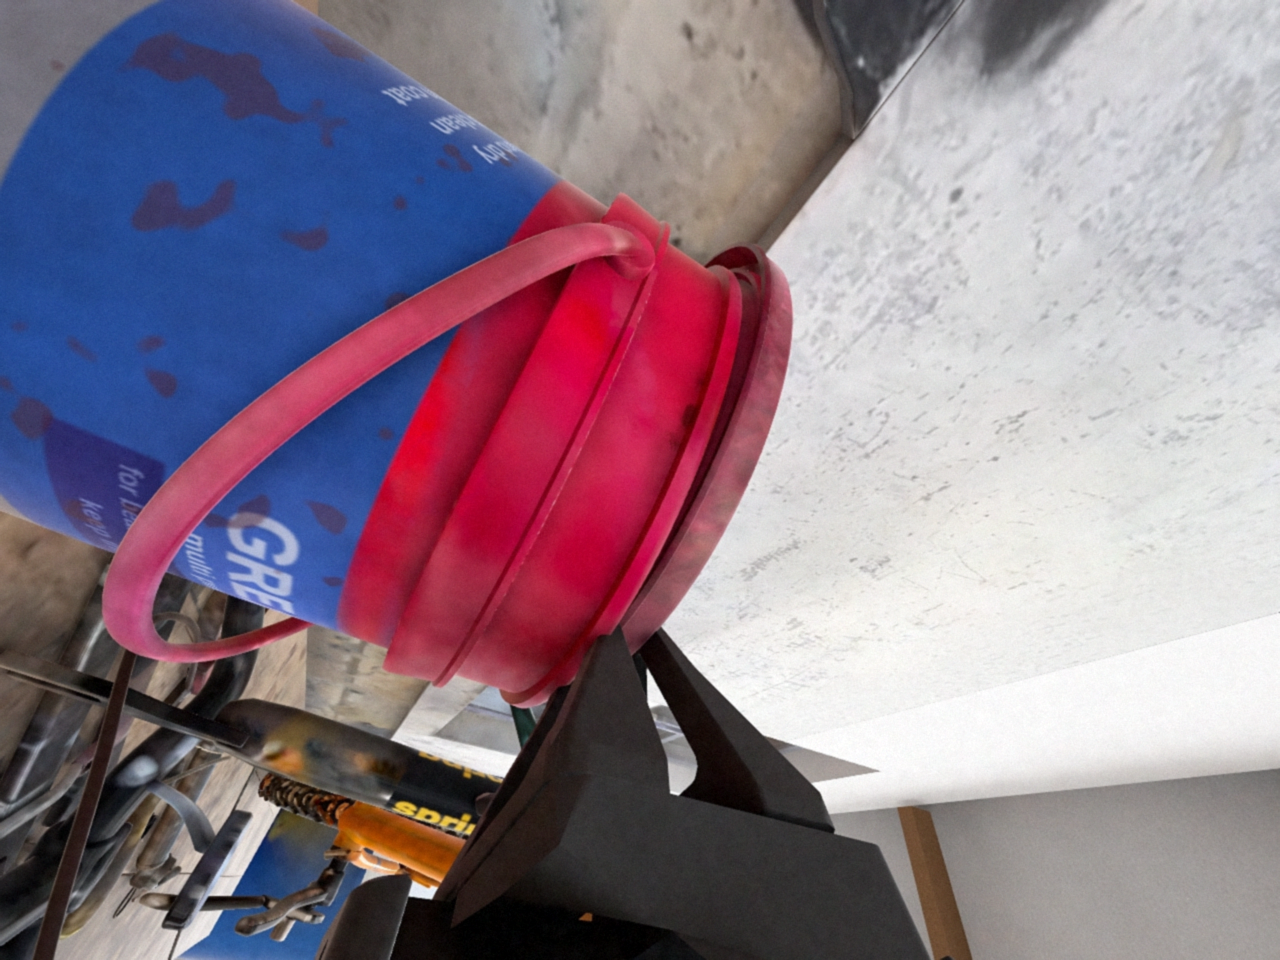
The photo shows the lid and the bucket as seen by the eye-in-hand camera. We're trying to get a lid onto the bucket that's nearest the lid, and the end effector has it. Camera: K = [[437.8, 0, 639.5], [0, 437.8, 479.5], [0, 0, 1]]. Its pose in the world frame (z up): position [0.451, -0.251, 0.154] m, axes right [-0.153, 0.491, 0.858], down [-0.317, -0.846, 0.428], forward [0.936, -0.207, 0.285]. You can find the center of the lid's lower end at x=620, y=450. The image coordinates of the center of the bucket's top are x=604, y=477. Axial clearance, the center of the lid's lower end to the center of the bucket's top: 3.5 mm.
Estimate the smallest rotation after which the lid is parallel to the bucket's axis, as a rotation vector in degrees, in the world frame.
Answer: [1, -1, 0]
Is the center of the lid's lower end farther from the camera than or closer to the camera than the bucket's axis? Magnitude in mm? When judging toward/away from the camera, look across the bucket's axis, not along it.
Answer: 12.6 mm farther
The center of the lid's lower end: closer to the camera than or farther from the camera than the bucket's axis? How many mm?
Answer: 12.6 mm farther
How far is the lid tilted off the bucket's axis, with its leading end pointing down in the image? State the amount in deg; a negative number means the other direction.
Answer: 1.1
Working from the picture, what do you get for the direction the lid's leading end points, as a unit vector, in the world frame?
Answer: [-0.01, -0.02, -1.00]
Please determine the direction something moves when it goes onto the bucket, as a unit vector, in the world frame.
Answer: [0.00, 0.00, -1.00]
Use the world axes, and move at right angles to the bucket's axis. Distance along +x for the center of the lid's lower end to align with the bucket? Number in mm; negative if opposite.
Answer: -15.5
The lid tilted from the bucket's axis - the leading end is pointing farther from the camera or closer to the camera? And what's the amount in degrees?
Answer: 0.6° closer
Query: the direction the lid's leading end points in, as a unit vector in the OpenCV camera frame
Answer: [-0.86, -0.41, -0.30]
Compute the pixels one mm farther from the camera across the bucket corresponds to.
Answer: 0.5
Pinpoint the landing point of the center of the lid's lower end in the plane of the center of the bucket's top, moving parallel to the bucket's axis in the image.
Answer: x=614, y=447
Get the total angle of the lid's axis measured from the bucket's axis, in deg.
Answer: 1.2
